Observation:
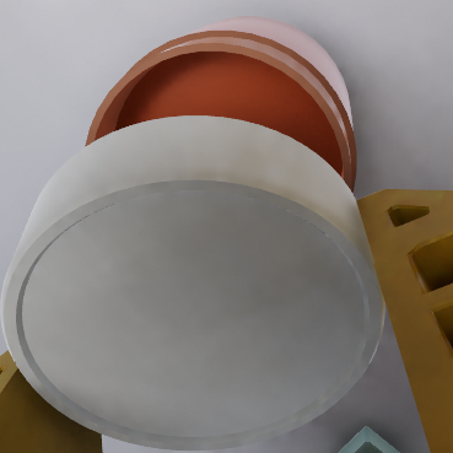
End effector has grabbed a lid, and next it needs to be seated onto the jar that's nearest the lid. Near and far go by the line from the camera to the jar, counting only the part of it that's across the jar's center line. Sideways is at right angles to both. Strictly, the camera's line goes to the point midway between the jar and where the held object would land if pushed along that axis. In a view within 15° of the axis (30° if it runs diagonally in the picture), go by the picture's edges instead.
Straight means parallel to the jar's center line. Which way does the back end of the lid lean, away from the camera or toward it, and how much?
Away from the camera, 12 degrees.
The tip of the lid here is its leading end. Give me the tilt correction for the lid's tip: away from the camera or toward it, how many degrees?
Away from the camera, 12°
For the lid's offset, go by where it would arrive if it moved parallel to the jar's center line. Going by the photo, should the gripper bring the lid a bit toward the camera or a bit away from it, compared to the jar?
A bit toward the camera, 8.8 mm.
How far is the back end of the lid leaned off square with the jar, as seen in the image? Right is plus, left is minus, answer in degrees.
15°
